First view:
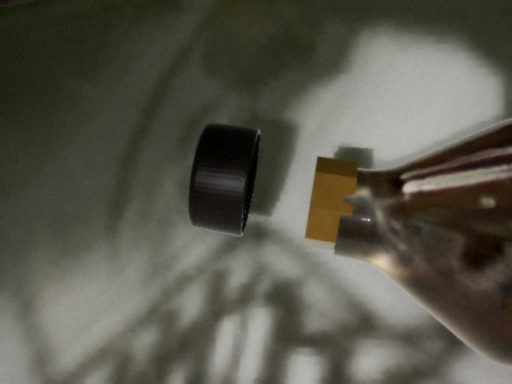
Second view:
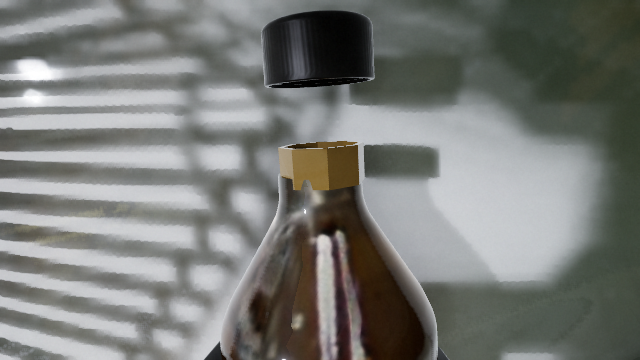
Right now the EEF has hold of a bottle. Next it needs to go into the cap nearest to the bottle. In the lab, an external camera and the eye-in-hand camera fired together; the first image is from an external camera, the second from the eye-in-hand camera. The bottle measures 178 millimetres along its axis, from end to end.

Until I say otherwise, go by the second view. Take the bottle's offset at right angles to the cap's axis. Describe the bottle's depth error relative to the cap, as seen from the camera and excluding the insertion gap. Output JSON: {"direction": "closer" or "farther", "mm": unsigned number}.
{"direction": "farther", "mm": 3.3}

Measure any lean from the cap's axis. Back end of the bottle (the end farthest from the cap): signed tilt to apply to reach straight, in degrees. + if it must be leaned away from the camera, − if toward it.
2°

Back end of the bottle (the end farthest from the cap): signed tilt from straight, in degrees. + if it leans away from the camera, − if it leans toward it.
-2°

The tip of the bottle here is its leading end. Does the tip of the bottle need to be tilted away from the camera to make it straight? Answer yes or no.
no
